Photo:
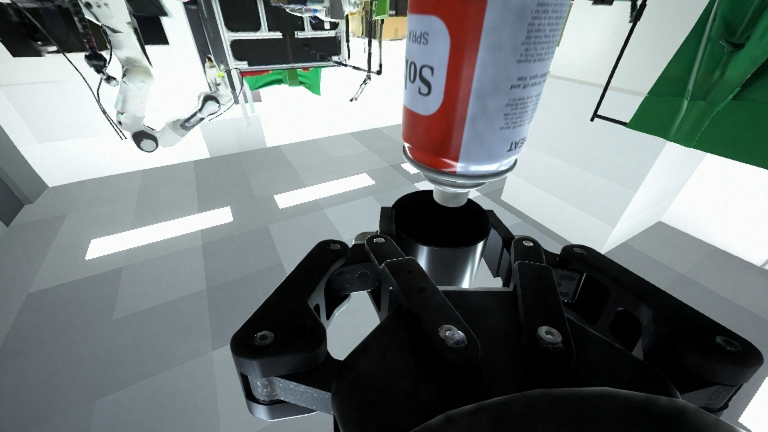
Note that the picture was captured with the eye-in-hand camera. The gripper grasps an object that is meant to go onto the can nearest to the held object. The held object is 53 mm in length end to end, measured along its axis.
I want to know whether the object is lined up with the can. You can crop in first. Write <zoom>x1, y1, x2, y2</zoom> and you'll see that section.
<zoom>340, 150, 510, 320</zoom>
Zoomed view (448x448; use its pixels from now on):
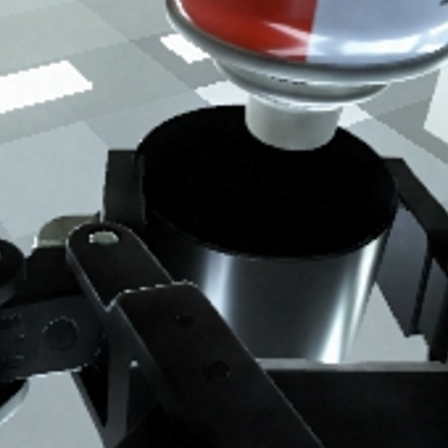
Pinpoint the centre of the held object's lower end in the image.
(262, 171)
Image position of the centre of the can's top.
(289, 128)
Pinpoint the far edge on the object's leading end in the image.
(274, 106)
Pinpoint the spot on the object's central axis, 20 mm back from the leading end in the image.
(250, 246)
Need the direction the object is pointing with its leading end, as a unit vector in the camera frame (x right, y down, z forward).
[0.02, -0.81, -0.59]
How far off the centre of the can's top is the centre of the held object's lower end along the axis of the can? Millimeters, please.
11 mm
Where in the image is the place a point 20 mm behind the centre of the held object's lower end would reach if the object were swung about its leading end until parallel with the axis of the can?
(250, 246)
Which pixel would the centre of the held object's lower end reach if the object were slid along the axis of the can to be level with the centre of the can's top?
(269, 125)
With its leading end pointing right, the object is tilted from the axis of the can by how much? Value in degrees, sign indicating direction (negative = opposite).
0
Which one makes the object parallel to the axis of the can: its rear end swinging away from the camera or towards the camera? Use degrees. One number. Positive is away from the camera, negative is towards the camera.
0
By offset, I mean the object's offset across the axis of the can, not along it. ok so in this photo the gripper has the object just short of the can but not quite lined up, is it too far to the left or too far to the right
too far to the left
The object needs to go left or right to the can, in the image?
Right
